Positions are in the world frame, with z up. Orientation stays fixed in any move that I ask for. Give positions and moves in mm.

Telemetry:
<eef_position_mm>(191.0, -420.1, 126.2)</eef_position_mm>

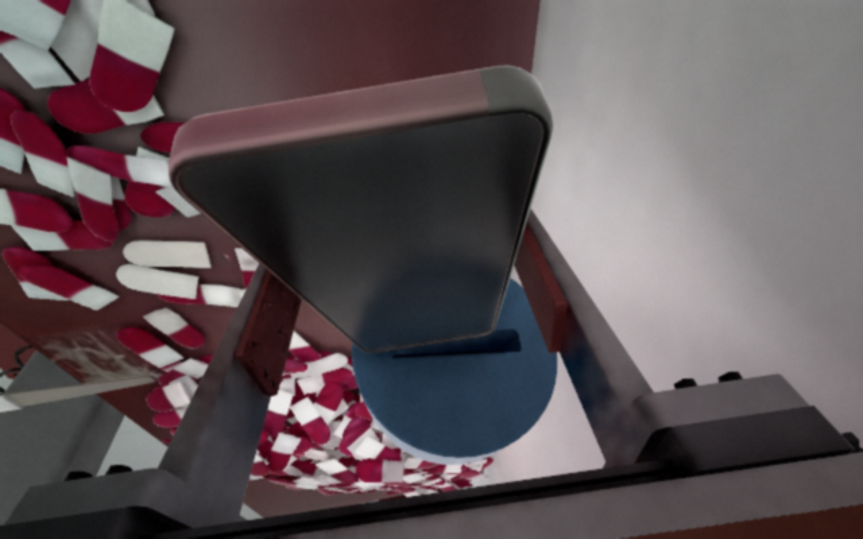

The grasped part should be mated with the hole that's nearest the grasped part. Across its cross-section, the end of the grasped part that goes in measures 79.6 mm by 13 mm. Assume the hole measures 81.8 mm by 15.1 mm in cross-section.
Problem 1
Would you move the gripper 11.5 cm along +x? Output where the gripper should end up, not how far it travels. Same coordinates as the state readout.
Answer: (306.0, -420.1, 126.2)
